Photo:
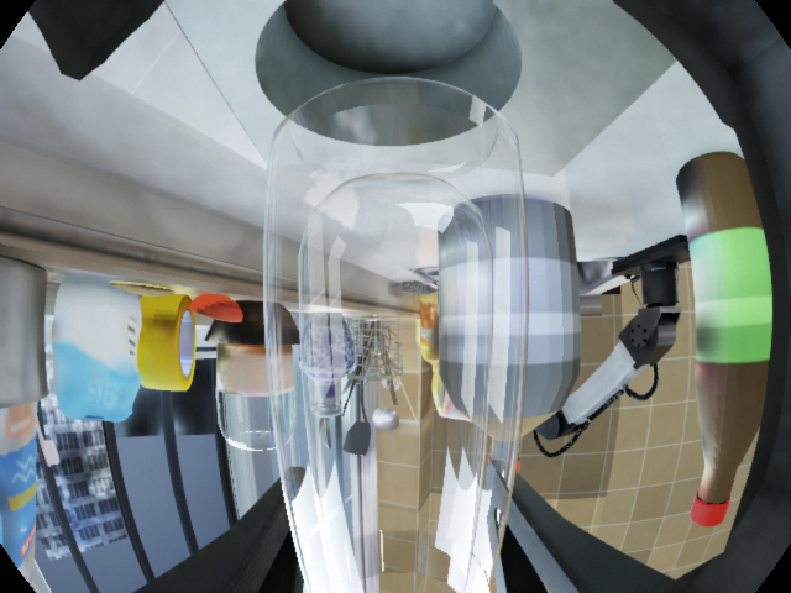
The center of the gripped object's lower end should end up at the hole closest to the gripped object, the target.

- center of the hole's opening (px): [387, 79]
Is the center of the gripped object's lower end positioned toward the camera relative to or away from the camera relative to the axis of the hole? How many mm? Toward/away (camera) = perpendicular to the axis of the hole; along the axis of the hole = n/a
away, 10.8 mm
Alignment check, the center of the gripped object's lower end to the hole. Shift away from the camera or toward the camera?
toward
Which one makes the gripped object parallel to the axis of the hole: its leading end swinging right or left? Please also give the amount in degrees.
right, 1°
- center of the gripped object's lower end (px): [394, 138]
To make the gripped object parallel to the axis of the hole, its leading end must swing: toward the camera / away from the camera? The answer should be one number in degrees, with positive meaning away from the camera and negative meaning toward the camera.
7
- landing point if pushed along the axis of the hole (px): [394, 106]
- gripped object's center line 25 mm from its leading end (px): [395, 235]
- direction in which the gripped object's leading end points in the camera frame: [-0.01, -1.00, -0.02]
